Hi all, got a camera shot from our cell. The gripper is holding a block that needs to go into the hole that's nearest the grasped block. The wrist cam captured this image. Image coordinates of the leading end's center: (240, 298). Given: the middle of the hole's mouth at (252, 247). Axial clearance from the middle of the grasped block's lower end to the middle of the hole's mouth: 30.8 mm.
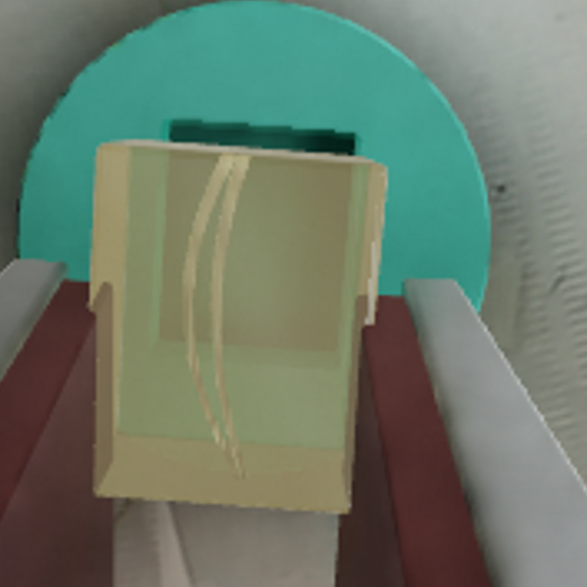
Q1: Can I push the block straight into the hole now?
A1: Yes. It's lined up and straight, so guide it straight in.

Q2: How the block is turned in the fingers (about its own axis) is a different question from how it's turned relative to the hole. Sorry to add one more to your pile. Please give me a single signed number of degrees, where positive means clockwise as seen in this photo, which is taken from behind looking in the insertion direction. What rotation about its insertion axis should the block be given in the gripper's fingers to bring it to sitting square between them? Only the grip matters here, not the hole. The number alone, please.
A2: -1.6

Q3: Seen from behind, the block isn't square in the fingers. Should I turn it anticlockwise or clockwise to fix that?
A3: anticlockwise
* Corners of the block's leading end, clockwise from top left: (129, 138), (371, 157), (346, 450), (114, 433)
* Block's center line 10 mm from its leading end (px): (233, 323)
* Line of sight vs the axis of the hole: 7.2 degrees
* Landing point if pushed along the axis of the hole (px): (253, 244)
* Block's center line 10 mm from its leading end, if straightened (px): (233, 325)
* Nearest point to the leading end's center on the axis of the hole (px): (238, 301)
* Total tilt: 1.0 degrees
